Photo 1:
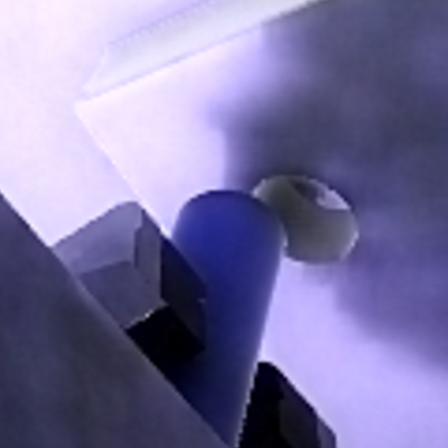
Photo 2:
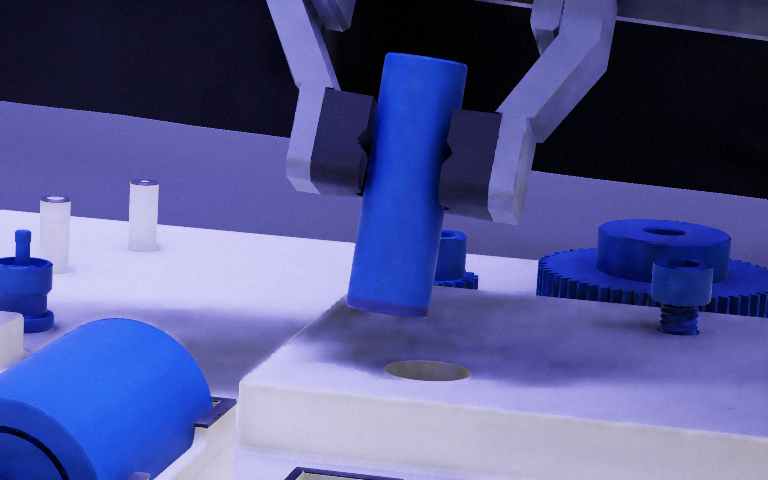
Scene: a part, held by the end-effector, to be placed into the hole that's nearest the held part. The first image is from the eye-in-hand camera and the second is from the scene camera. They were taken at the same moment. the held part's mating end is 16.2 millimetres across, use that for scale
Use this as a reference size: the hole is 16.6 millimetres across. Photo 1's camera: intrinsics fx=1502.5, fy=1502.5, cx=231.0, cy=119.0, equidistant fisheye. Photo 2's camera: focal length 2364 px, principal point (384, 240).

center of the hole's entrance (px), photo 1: (302, 221)
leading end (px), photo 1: (230, 232)
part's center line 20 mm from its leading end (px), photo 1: (203, 325)
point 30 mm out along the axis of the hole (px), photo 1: (231, 358)
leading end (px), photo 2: (386, 312)
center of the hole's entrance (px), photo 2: (427, 370)
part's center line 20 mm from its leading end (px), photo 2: (402, 210)
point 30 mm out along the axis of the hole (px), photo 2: (436, 219)
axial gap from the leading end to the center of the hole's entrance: 11.3 mm
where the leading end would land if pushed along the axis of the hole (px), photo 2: (383, 369)
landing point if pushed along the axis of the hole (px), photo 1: (257, 185)
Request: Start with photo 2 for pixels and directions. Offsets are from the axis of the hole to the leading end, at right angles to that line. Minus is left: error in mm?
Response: -8.6 mm
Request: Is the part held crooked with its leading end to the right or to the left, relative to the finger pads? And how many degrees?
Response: 0°
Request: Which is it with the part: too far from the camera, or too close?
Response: Too close to the camera, 1.2 mm.
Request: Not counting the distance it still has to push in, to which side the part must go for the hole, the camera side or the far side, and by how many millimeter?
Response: To the far side, 1.2 mm.
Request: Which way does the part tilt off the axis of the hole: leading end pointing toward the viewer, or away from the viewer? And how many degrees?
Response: 9° toward
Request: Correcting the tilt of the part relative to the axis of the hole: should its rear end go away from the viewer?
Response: no
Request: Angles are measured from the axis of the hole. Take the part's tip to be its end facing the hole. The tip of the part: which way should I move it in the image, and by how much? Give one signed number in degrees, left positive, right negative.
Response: -5°
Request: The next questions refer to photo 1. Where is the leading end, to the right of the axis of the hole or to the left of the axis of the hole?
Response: left
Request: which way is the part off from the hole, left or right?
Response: left
